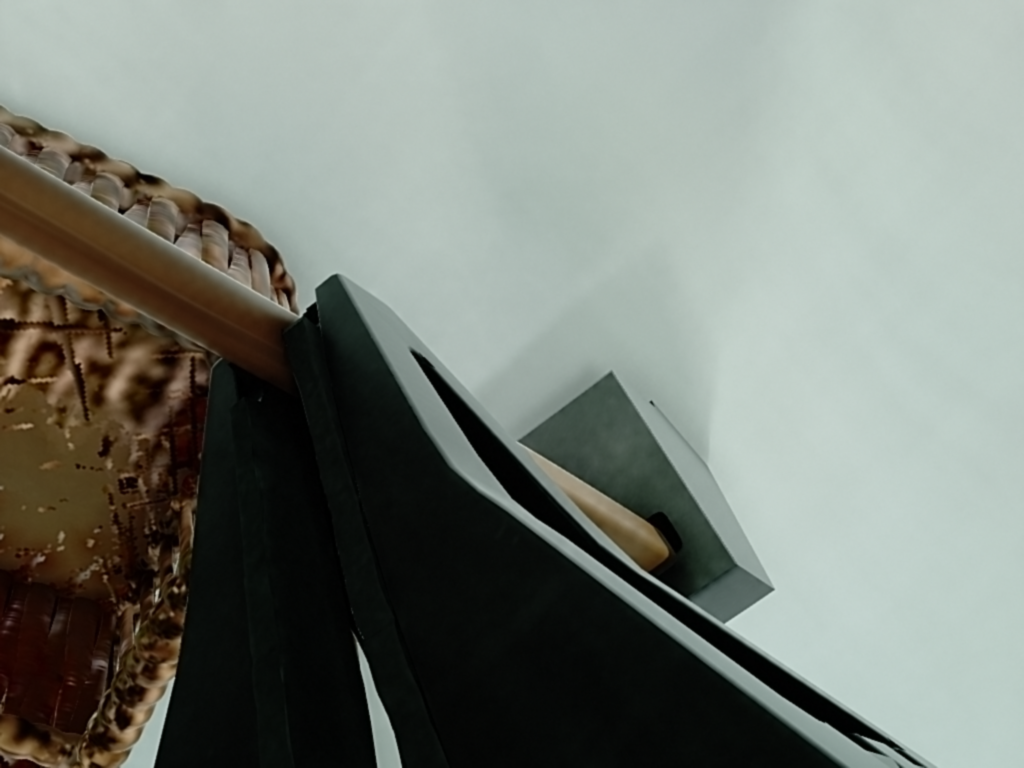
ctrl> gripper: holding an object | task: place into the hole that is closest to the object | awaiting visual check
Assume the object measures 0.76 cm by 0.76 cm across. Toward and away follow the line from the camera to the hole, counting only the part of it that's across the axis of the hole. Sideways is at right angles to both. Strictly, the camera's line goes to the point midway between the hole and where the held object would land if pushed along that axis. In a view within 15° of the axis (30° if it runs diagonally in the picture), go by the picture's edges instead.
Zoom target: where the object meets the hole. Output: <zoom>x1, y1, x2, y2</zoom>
<zoom>580, 510, 730, 660</zoom>
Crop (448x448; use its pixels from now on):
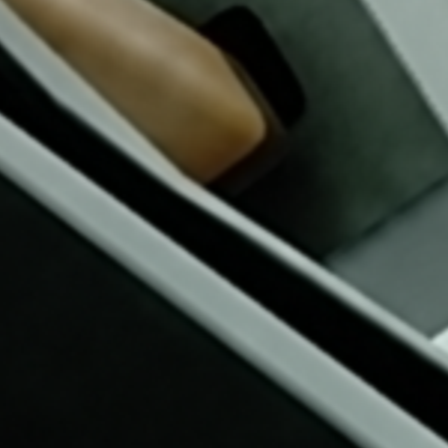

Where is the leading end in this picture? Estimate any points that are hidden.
(216, 137)

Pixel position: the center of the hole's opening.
(222, 90)

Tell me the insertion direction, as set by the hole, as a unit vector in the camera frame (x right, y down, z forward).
[0.45, 0.32, 0.84]

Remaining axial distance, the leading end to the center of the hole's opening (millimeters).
3 mm

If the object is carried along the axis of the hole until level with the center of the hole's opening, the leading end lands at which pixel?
(237, 149)

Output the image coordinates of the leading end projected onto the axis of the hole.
(202, 78)

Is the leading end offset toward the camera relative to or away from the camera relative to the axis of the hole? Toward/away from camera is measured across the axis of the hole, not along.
toward

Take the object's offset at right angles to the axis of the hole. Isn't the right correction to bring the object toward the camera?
No

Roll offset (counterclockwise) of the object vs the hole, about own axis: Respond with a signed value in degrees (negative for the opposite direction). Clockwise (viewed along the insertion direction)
2

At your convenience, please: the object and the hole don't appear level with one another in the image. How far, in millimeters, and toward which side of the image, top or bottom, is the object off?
Toward the bottom, 3 mm

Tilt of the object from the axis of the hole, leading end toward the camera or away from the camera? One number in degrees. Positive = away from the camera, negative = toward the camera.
1

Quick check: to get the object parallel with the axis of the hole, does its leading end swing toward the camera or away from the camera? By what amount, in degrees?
toward, 1 degree

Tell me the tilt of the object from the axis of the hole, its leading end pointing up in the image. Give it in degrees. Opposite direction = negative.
0
